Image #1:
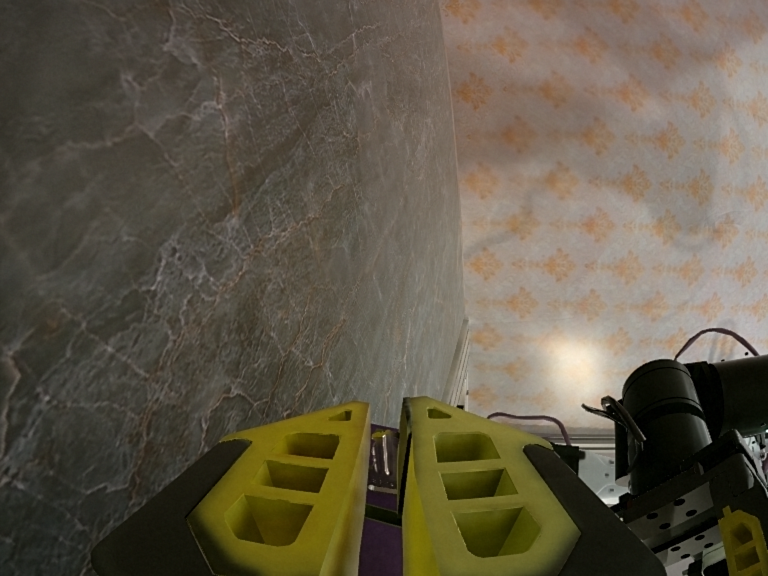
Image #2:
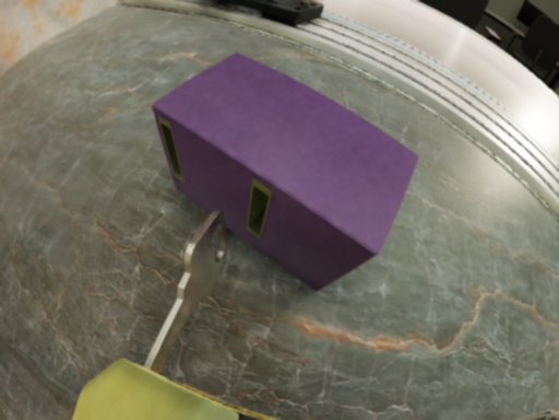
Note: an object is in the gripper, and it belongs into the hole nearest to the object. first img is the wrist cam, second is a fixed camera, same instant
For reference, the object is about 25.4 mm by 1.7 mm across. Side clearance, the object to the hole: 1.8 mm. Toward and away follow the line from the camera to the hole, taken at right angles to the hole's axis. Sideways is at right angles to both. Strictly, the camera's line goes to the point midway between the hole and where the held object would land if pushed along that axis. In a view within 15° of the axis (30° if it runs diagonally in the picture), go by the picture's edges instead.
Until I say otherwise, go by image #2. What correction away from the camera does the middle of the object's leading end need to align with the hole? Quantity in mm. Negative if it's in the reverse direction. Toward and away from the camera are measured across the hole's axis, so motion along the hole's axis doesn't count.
4.9
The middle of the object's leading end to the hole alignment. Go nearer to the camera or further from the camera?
further
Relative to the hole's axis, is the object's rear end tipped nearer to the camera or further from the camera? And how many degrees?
nearer, 15.7°
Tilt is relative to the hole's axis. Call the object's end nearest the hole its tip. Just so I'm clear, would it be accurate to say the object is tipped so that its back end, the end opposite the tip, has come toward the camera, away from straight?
Yes
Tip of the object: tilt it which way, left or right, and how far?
10.8° to the right
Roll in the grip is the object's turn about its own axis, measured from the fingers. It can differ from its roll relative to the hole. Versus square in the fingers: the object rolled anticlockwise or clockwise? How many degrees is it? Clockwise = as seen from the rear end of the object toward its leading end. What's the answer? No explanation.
clockwise, 8.9°
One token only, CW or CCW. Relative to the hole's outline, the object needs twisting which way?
CW
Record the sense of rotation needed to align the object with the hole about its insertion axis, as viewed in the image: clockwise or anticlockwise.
clockwise
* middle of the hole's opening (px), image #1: (375, 513)
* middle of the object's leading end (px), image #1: (389, 492)
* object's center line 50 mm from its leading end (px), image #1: (387, 434)
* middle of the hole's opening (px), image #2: (256, 213)
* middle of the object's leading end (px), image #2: (224, 229)
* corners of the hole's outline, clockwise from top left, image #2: (253, 185), (269, 196), (259, 235), (247, 226)
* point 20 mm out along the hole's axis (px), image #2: (217, 261)
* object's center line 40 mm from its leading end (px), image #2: (157, 358)
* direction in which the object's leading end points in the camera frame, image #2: [0.29, -0.70, 0.65]
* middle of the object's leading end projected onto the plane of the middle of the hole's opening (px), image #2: (250, 199)
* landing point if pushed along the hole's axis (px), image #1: (393, 510)
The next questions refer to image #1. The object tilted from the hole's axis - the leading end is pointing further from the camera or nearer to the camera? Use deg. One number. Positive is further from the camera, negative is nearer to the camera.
18.9
